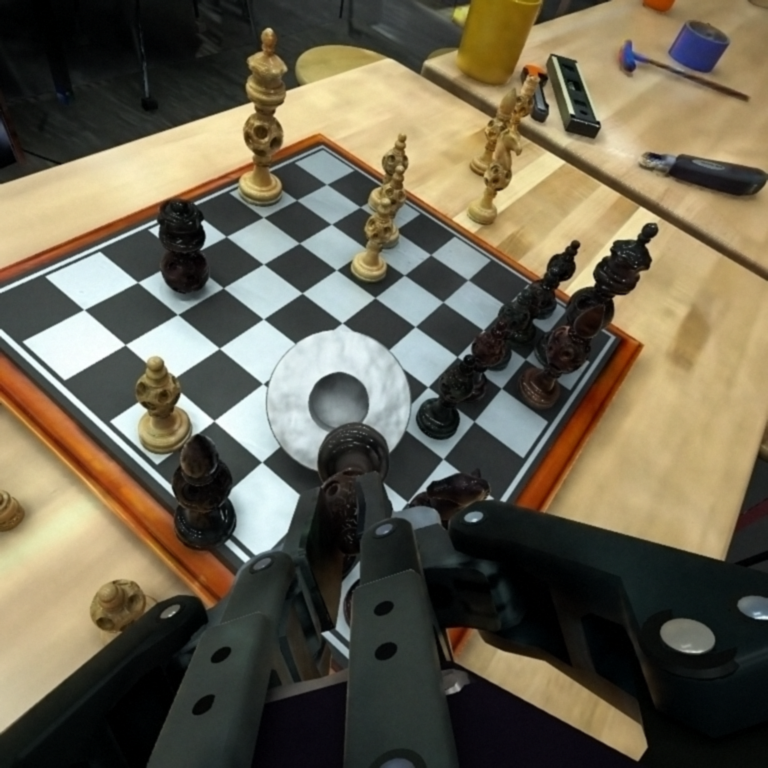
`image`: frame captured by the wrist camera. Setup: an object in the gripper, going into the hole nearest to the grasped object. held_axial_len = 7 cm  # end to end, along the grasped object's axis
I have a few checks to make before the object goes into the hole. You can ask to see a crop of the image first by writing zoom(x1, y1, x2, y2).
zoom(160, 270, 480, 590)
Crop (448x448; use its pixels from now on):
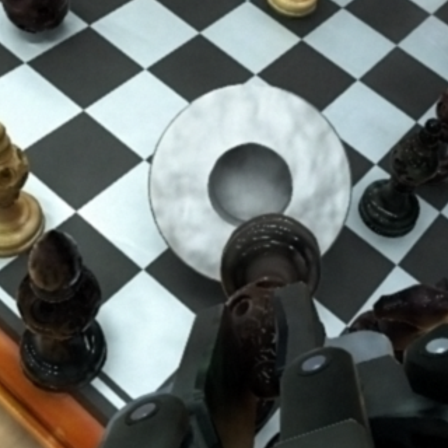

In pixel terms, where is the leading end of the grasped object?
(271, 261)

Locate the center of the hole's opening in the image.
(250, 186)

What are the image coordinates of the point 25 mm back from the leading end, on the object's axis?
(271, 296)

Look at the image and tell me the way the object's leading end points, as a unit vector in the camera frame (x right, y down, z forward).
[-0.05, -0.21, 0.98]

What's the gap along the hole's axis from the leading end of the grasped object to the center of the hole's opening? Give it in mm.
Hard to tell when looking along the axis: roughly 51 to 78 mm. A look from the side would help.

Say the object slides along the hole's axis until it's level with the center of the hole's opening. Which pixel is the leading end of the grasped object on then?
(274, 234)

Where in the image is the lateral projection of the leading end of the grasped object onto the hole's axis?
(240, 200)

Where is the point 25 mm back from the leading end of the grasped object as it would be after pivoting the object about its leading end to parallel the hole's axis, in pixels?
(269, 278)

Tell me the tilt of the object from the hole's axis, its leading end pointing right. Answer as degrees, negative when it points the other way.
-1

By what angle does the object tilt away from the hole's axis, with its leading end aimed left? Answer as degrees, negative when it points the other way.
1

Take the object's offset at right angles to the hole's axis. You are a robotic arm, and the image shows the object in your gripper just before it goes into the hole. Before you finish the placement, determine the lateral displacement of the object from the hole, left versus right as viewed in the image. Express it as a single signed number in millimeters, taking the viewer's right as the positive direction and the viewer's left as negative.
+8.7 mm

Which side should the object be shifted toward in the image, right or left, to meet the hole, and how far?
Left, 8.7 mm

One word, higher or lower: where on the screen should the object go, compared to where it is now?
higher

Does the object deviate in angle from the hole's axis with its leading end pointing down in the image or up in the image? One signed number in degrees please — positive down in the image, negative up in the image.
-11

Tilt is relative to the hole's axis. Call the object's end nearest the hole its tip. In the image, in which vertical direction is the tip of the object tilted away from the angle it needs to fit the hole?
Up

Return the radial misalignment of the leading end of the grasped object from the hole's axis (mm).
19.5
